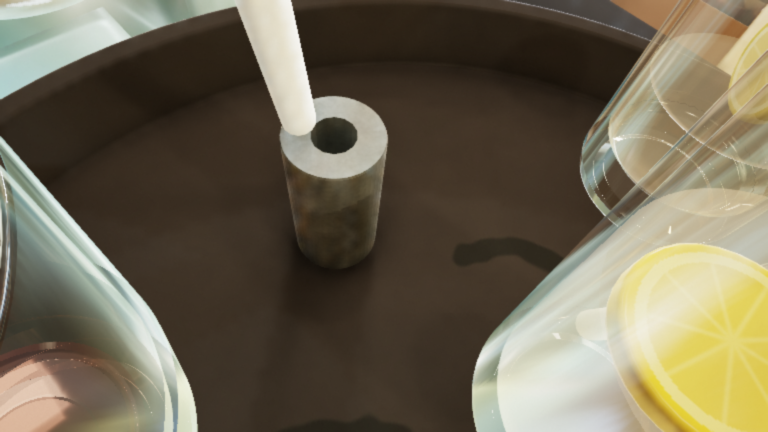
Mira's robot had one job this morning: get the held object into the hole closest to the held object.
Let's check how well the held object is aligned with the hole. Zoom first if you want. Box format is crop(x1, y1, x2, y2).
crop(240, 20, 410, 190)
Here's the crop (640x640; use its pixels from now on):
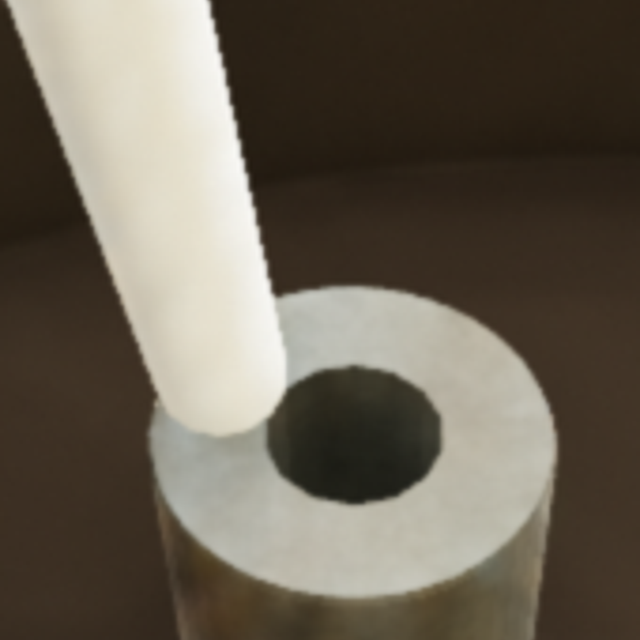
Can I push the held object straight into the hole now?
No. Tilt the held object's top 4° to the right and 15° away from the viewer, pivoting on its lower end. Move the held object 7.8 mm to the right and 2.3 mm toward the viewer. Then push it straight in.
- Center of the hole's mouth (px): (354, 433)
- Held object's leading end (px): (221, 375)
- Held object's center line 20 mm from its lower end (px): (165, 189)
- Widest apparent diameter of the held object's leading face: 131 px
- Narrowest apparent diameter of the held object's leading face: 117 px
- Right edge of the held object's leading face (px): (287, 370)
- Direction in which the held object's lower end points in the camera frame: [-0.04, 0.26, 0.96]
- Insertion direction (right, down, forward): [-0.08, 0.51, 0.86]
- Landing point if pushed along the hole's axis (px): (225, 411)
